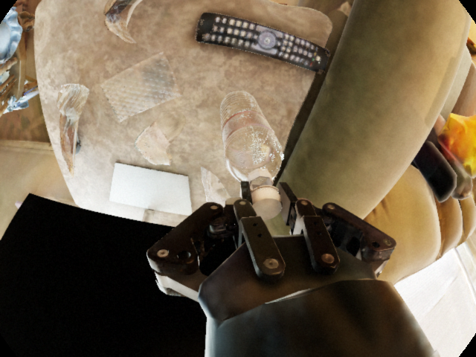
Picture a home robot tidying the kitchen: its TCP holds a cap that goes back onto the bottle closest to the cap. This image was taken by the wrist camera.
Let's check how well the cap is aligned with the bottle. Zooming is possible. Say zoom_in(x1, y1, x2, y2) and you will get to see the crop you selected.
zoom_in(210, 140, 310, 240)
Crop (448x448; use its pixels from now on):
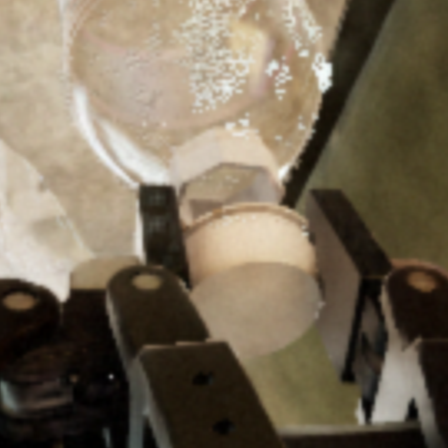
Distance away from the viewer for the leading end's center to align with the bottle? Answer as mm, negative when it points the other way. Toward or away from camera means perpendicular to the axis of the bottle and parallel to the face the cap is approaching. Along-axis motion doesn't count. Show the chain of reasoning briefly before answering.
Leading end at (240, 260), bottle at (227, 204)
Gap along the axis ≈ 20.2 mm
Pushed straight on, it lands at (221, 188)
Its miss has a component of 16.8 px toward the viewer
Scale that way ≈ 3.28 px/mm
Offset = 16.8 / 3.28 = 5.1 mm
Answer: 5.1
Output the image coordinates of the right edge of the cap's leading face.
(316, 240)
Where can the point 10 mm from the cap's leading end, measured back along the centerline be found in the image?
(250, 298)
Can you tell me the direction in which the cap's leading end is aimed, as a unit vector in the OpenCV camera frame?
[-0.09, -0.62, 0.78]
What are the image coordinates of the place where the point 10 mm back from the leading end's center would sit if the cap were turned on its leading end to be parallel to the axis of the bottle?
(250, 300)
